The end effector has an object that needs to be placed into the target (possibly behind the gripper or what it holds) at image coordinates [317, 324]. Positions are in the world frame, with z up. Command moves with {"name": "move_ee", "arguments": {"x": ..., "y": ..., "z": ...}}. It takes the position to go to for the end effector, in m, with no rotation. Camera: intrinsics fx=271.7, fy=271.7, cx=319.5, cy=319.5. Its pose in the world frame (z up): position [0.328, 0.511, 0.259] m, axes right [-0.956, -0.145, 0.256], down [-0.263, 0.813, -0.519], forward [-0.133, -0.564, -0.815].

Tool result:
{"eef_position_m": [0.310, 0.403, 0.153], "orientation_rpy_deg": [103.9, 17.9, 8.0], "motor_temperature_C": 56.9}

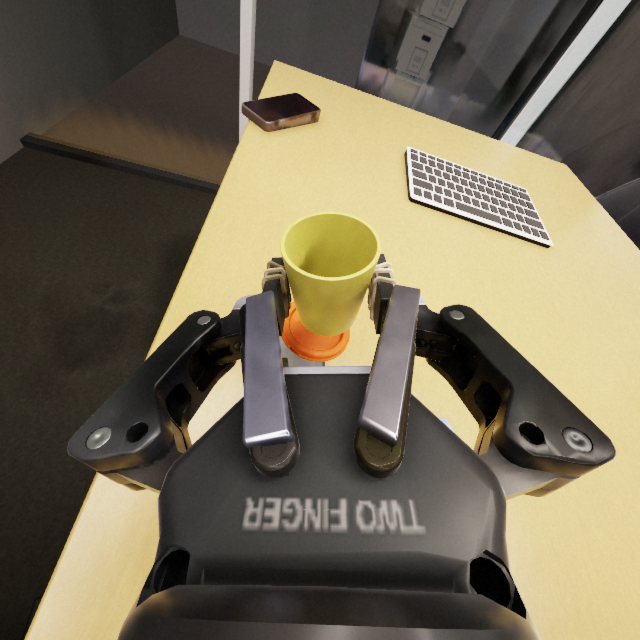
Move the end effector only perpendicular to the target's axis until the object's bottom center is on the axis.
{"name": "move_ee", "arguments": {"x": 0.311, "y": 0.397, "z": 0.153}}
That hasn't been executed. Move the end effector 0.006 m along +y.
{"name": "move_ee", "arguments": {"x": 0.310, "y": 0.409, "z": 0.153}}
